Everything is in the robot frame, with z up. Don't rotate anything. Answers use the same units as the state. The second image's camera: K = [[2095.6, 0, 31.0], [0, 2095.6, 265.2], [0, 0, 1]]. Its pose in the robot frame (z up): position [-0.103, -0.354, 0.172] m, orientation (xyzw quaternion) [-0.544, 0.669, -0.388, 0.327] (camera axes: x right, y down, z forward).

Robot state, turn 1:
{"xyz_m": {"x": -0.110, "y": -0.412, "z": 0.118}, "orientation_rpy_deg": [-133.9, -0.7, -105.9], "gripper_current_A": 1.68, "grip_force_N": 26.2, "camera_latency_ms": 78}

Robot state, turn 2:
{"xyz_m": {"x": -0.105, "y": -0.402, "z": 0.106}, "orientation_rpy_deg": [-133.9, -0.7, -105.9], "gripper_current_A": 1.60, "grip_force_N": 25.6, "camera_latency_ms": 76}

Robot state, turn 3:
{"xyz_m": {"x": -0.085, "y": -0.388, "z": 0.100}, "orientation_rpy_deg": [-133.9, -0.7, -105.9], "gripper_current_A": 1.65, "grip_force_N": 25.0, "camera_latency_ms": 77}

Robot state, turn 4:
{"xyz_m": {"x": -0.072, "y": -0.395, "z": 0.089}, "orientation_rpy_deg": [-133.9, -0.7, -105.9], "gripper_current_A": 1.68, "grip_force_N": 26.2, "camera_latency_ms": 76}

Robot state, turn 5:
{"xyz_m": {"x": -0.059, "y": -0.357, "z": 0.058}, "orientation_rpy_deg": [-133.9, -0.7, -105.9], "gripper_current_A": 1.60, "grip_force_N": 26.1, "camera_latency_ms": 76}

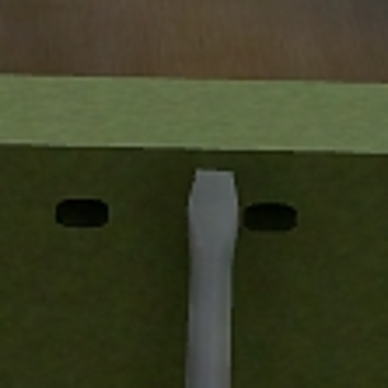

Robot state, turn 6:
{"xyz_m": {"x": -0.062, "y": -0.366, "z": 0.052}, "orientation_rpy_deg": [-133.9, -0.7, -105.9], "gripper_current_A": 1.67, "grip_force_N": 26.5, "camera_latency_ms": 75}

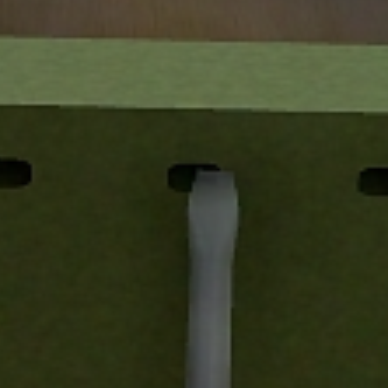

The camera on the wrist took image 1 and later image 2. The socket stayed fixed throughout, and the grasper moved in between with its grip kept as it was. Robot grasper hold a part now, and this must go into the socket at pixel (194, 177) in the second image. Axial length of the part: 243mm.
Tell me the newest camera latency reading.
75 ms
